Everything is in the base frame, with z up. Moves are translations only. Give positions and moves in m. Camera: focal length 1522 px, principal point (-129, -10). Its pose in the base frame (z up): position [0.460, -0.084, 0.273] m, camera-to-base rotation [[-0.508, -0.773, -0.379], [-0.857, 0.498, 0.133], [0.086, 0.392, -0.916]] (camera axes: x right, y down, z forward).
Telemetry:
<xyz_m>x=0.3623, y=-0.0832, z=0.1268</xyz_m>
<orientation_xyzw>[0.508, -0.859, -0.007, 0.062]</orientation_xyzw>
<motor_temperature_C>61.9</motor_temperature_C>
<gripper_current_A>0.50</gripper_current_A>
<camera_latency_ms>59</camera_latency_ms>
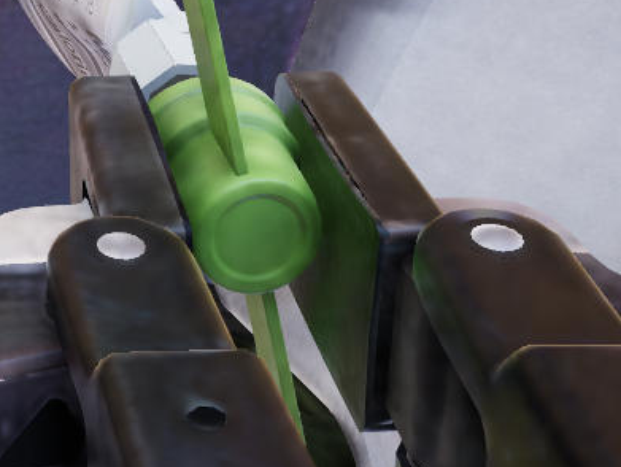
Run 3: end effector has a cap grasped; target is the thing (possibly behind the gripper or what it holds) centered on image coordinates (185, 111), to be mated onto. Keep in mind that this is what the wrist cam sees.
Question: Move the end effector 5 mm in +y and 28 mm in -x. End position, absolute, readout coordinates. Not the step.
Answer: x=0.3343, y=-0.0782, z=0.1268
